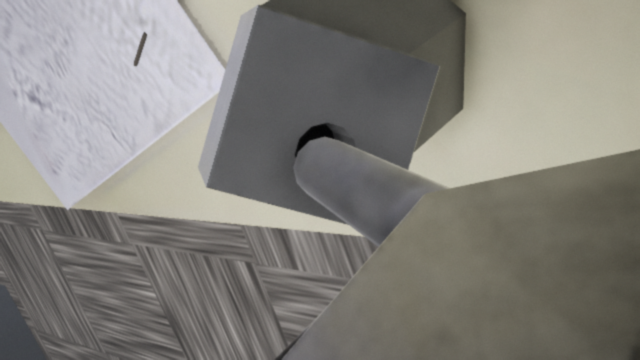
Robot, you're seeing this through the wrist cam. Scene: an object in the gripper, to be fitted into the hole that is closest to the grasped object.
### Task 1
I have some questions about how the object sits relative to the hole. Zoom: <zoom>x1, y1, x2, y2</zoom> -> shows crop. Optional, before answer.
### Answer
<zoom>160, 0, 410, 250</zoom>
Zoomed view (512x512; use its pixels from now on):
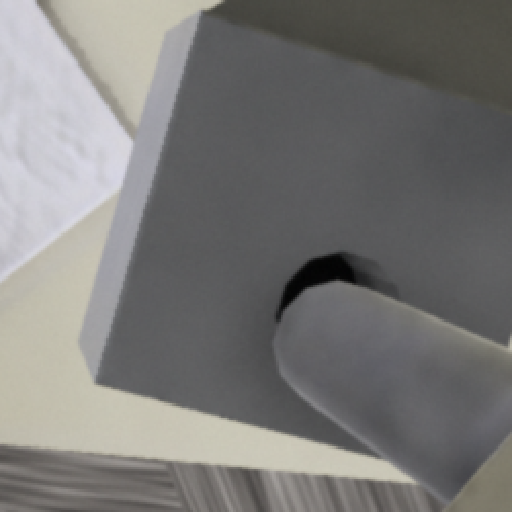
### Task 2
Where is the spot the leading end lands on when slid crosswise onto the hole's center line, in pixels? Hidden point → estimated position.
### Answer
x=393, y=344
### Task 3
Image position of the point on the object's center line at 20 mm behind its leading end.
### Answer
x=404, y=382
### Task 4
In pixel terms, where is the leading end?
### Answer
x=329, y=340
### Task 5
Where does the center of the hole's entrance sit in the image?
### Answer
x=340, y=317
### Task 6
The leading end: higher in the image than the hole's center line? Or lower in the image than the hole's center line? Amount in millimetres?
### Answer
0.5 mm higher
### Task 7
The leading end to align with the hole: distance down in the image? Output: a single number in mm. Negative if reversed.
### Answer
+0.5
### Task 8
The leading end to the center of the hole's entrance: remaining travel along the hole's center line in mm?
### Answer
Unclear from nearly end-on: roughly 13 to 30 mm. A side view would help.
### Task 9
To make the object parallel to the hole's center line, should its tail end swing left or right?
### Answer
left
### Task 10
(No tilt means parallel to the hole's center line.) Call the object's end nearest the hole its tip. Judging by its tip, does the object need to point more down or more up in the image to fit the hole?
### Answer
down
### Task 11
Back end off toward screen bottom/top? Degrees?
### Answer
Toward screen bottom, 2°
